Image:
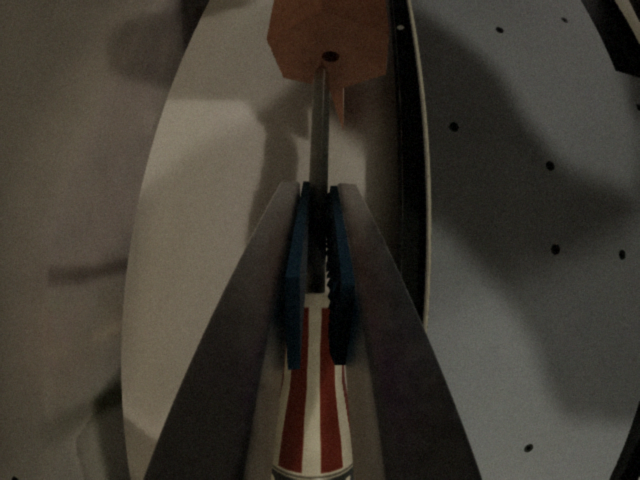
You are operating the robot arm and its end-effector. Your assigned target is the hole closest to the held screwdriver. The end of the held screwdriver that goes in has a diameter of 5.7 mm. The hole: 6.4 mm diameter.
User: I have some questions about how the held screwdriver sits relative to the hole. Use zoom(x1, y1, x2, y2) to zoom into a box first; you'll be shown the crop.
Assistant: zoom(270, 20, 390, 140)
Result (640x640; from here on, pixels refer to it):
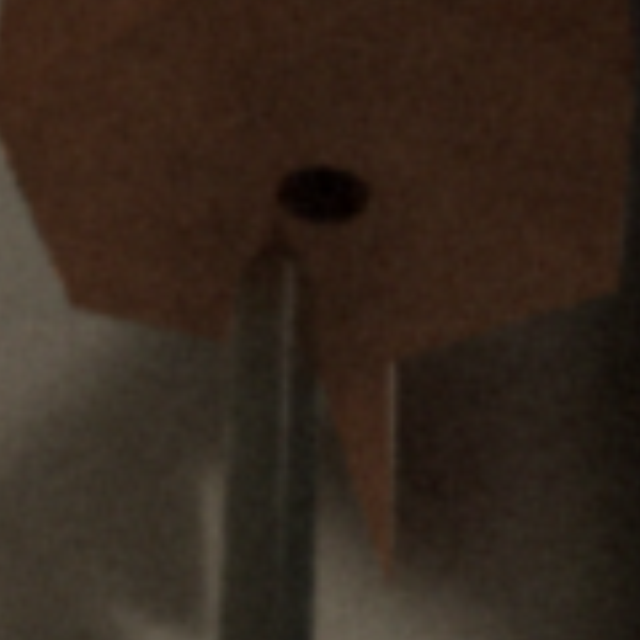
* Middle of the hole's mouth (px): (322,195)
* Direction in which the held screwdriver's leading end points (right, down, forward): [0.03, -0.99, 0.10]
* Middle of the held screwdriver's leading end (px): (279,211)
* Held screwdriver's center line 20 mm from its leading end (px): (269,456)
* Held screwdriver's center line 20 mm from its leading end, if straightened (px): (267,457)
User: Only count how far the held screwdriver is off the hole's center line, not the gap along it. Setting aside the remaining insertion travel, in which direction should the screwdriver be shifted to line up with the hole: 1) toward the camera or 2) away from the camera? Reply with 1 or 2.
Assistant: 2
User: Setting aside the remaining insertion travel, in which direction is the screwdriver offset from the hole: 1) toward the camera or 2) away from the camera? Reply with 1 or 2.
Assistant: 1
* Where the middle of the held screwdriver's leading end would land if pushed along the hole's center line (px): (281,176)
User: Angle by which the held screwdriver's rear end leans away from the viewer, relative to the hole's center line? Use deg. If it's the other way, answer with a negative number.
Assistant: 0
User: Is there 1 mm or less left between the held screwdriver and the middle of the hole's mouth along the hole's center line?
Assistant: No
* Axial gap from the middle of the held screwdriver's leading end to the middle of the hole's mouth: 3.2 mm
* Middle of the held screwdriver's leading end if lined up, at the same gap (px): (320,230)
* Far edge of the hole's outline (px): (320,223)
